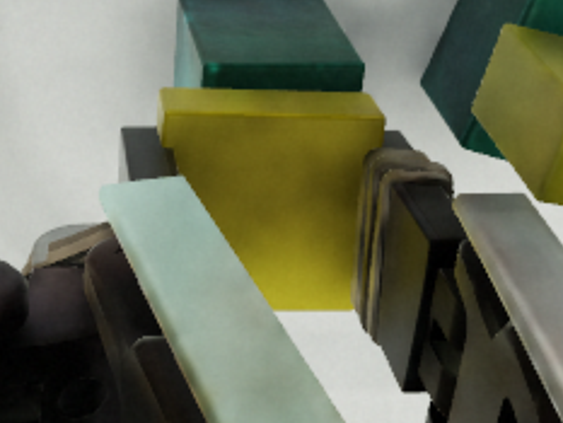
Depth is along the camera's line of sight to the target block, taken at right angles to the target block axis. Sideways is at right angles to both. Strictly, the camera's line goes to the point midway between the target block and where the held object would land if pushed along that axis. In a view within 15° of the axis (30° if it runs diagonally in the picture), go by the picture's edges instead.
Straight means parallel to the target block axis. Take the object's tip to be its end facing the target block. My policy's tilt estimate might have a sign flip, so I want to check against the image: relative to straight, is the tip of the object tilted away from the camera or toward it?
The tip is tilted away from the camera.

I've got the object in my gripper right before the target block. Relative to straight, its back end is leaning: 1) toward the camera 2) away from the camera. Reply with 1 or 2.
1

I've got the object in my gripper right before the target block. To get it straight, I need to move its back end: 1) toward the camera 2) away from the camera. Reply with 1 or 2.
2

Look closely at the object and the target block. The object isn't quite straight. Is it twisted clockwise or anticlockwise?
clockwise

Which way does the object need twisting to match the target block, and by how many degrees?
Counterclockwise, 1.7°

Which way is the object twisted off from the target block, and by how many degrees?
Clockwise, 1.7°

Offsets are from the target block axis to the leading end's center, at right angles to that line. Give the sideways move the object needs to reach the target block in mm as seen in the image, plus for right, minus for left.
+3.6 mm

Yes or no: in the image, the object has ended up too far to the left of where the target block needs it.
Yes
